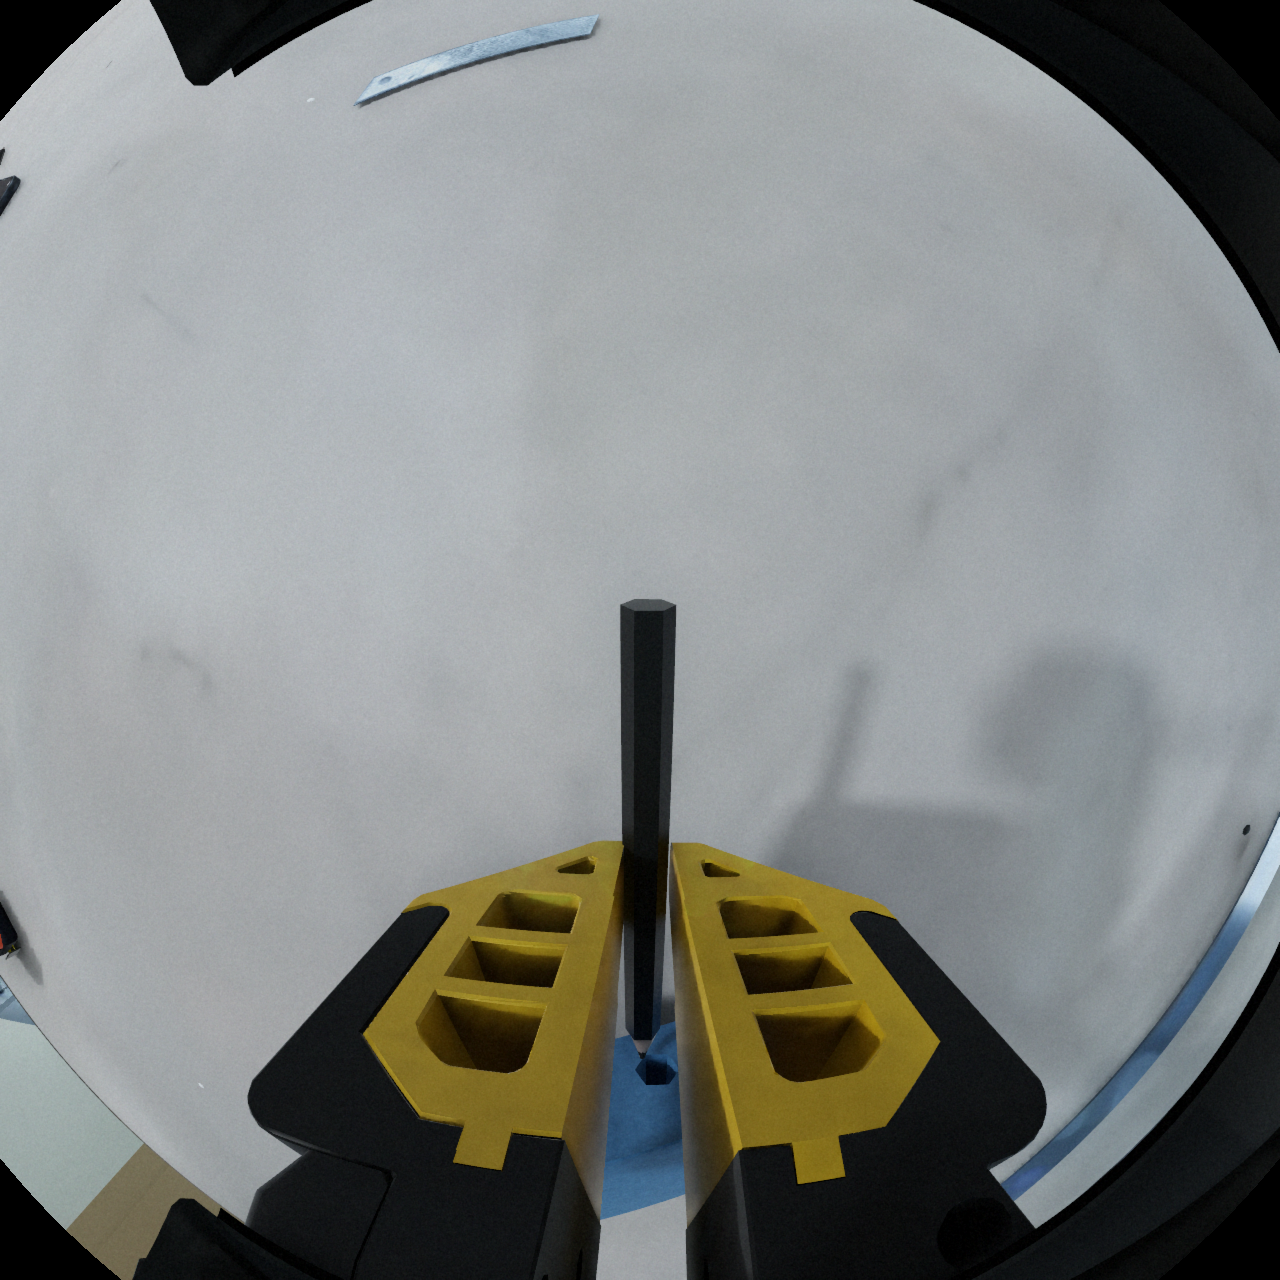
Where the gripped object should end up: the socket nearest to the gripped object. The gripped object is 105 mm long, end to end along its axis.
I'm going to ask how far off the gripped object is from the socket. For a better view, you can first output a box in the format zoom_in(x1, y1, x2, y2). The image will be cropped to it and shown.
zoom_in(580, 1000, 700, 1120)
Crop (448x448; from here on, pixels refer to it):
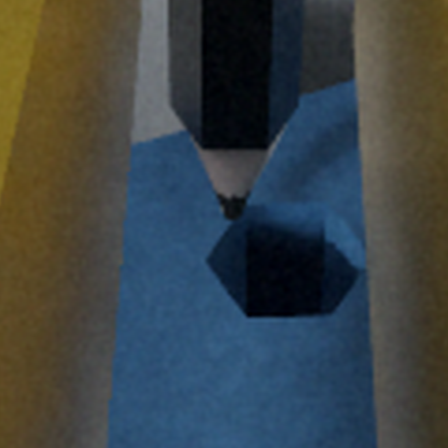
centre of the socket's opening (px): (288, 259)
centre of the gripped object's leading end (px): (232, 213)
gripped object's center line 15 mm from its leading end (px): (234, 88)
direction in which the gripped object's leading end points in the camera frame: [-0.01, 0.95, 0.30]
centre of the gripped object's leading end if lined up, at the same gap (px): (288, 242)
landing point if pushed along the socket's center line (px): (232, 230)
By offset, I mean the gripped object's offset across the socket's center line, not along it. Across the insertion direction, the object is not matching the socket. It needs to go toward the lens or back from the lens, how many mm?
Toward the lens, 2.2 mm.
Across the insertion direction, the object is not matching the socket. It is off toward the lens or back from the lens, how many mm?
Back from the lens, 2.2 mm.
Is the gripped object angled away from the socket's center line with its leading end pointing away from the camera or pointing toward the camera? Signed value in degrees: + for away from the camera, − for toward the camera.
0.2
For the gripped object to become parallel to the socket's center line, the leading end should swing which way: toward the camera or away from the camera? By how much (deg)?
toward, 0.2°
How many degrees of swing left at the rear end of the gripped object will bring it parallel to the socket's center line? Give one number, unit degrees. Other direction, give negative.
0.6
